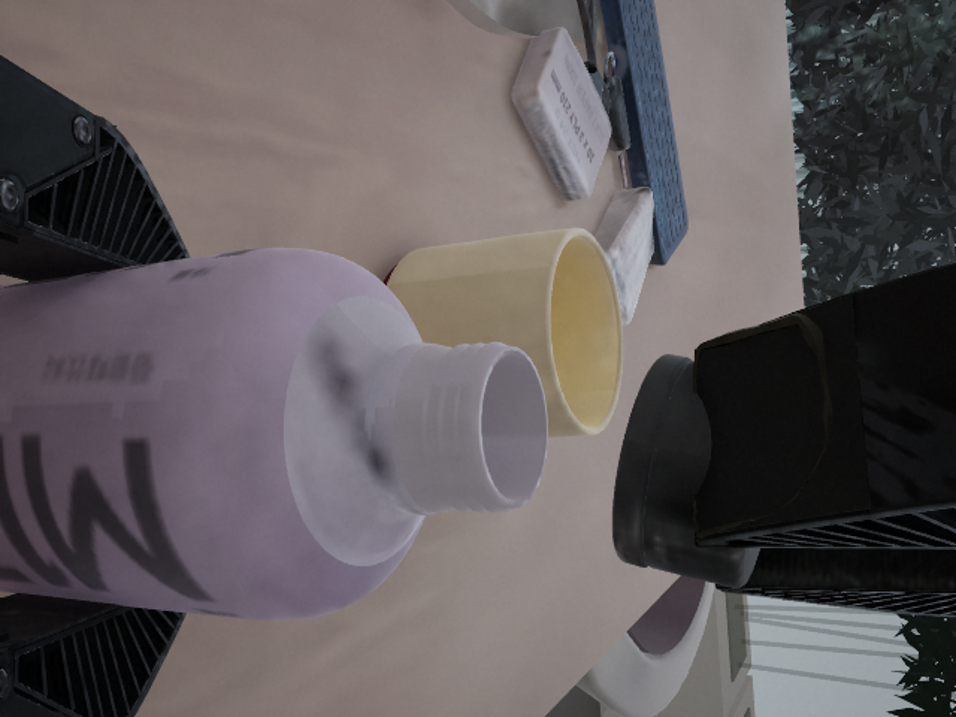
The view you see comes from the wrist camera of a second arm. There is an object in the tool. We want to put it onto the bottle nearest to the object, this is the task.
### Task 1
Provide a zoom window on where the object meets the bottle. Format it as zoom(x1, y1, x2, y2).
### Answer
zoom(420, 250, 750, 580)
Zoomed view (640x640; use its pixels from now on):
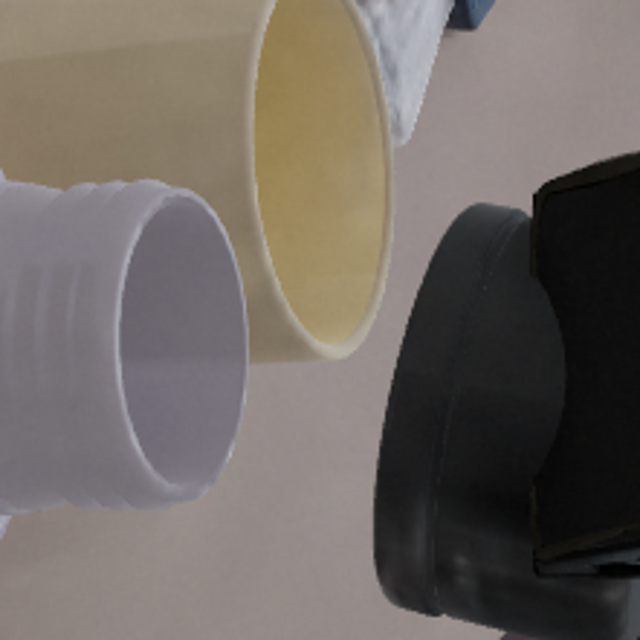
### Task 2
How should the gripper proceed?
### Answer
Swing the object's rear end 12° toward the top of the picture and 4° to the near side, pivoting on its leading end. Shift the object 4.5 mm toward the top of the picture and 7.1 mm to the near side. Then slide it straight on.
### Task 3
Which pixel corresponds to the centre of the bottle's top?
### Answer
(186, 343)
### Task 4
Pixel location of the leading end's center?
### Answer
(437, 402)
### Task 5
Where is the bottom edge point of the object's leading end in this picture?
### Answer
(397, 603)
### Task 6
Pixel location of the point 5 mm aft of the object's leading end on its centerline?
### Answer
(503, 417)
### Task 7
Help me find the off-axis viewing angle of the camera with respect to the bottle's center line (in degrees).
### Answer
64
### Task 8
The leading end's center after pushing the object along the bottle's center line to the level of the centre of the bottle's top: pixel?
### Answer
(225, 401)
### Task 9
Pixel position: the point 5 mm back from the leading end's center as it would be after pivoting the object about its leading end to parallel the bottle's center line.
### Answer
(503, 402)
